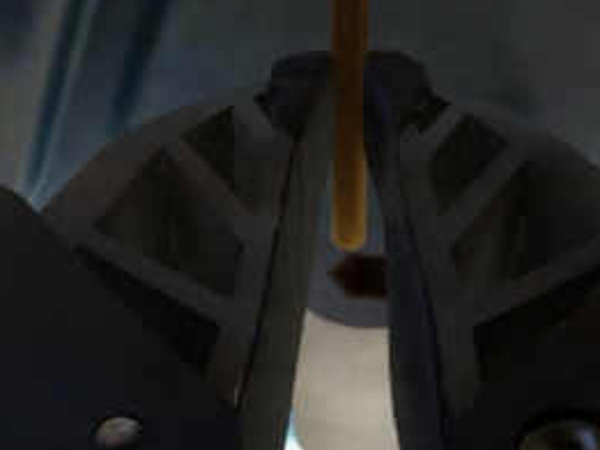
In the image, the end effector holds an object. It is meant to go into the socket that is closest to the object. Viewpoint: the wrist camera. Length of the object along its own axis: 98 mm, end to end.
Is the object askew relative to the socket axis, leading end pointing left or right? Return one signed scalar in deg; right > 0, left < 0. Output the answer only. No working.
0
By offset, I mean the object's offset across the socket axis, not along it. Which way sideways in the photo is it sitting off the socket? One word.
left
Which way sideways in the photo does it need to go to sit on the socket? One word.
right
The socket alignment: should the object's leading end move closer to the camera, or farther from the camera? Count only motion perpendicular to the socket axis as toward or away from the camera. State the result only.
Farther
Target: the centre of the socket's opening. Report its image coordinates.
[371, 276]
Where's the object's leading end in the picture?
[348, 241]
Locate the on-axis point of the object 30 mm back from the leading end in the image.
[349, 58]
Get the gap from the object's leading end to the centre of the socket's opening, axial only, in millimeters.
8.1 mm
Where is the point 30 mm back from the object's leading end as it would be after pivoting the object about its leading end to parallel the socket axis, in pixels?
[349, 58]
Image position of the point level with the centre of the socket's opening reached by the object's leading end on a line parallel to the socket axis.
[348, 282]
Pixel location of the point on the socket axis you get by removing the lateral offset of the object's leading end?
[372, 234]
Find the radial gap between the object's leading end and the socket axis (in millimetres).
3.8 mm
